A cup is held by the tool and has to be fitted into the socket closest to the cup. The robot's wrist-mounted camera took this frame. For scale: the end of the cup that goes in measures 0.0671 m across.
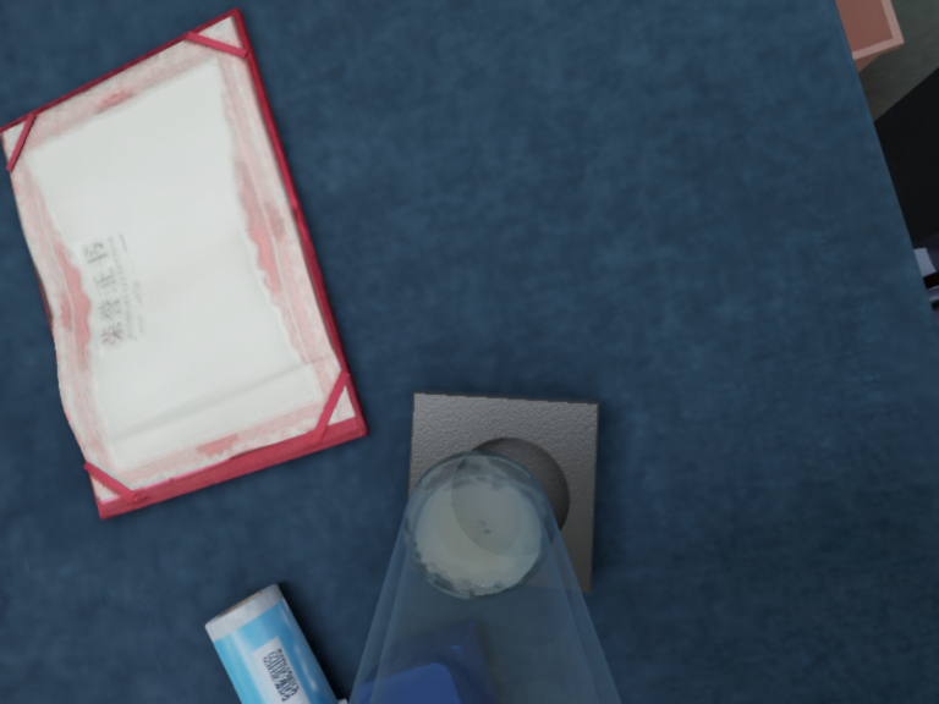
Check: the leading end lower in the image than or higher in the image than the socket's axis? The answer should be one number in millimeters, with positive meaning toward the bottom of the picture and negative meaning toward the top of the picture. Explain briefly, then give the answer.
Leading end at (478, 519), socket at (509, 497)
Gap along the axis ≈ 75.1 mm
Pushed straight in, it lands at (501, 485)
Its miss has a component of 10.9 px toward the top of the picture
Scale that way ≈ 1.71 px/mm
Offset = 10.9 / 1.71 = 6.4 mm
Answer: -6.4
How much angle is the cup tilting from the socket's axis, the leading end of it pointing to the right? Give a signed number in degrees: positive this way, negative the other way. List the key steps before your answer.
Leading end at (478, 519)
50 mm back along its center line: (480, 573)
If it were straight, that would be at (453, 554)
The difference has a component of 26.3 px to the right
At about 2.62 px/mm, that's 26.3 / 2.62 = 10.0 mm
Its rear end leans asin(10.0 / 50) = 12° that way, so its leading end points to the left
Answer: -12
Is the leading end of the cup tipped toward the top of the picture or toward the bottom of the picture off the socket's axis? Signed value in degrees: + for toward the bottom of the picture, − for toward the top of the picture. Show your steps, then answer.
Leading end at (478, 519)
50 mm back along its center line: (480, 573)
If it were straight, that would be at (453, 554)
The difference has a component of 18.2 px toward the bottom of the picture
At about 2.68 px/mm, that's 18.2 / 2.68 = 6.8 mm
Its rear end leans asin(6.8 / 50) = 8° that way, so its leading end points toward the top of the picture
Answer: -8
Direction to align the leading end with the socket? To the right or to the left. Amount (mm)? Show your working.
Leading end at (478, 519), socket at (509, 497)
Gap along the axis ≈ 75.1 mm
Pushed straight in, it lands at (501, 485)
Its miss has a component of 7.4 px to the left
Scale that way ≈ 1.69 px/mm
Offset = 7.4 / 1.69 = 4.4 mm
Answer: 4.4 mm right
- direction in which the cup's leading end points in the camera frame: [0.00, -0.12, 0.99]
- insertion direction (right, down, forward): [0.20, 0.02, 0.98]
